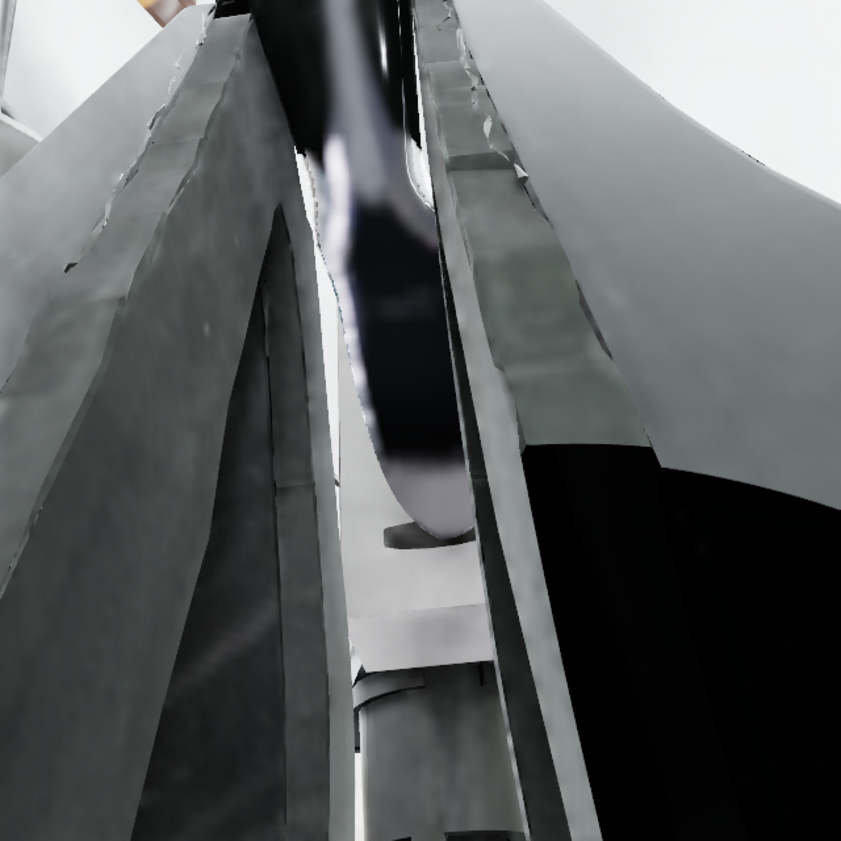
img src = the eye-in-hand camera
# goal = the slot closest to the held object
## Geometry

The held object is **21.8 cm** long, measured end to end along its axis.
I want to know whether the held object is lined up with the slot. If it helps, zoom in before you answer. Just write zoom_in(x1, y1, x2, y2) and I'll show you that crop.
zoom_in(310, 300, 590, 580)
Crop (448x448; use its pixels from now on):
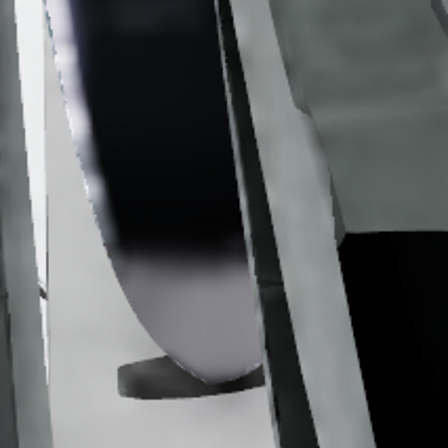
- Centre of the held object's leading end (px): [221, 380]
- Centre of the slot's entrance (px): [201, 373]
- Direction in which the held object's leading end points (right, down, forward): [0.07, 0.39, 0.92]
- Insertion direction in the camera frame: [0.10, 0.56, 0.82]
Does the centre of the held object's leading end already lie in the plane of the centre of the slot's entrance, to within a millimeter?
Yes
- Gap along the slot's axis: 0.2 mm
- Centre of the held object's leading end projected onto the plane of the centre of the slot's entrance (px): [221, 381]
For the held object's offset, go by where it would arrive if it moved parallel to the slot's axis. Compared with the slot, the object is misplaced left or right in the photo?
Right
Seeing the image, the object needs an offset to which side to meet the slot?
The left
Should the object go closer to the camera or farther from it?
Farther
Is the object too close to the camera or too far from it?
Too close
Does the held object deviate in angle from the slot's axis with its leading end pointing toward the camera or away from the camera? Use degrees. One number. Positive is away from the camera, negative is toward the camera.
11
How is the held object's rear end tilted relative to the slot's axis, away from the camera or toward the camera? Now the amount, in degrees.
Toward, 11°
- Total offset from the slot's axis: 2.8 mm
